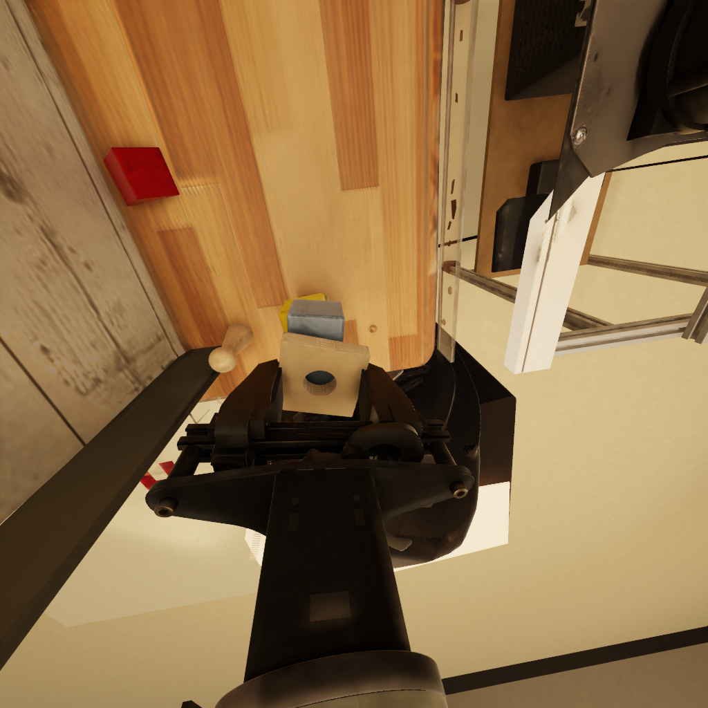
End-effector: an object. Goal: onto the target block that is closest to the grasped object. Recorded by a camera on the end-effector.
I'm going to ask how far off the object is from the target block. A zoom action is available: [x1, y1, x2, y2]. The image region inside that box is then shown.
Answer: [240, 260, 400, 420]
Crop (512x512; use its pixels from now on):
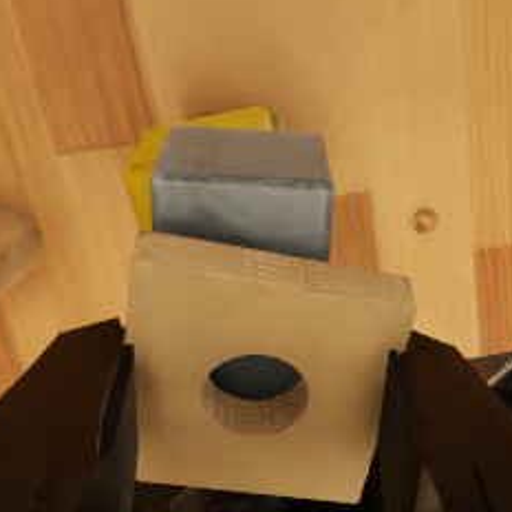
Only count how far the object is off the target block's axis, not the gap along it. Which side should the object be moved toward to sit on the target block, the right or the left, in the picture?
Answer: left
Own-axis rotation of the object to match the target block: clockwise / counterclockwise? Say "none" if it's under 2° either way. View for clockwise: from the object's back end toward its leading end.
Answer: counterclockwise
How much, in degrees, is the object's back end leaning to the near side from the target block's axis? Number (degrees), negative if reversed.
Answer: -7.0
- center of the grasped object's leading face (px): (258, 360)
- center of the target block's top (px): (240, 344)
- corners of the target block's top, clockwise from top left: (148, 173), (337, 182), (315, 483), (157, 482)
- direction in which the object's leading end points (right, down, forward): [-0.10, -0.56, 0.82]
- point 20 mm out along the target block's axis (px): (237, 410)
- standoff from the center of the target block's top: 5.4 mm
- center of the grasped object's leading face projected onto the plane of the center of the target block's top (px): (258, 344)
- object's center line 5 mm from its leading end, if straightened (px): (257, 376)
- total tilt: 7.0°
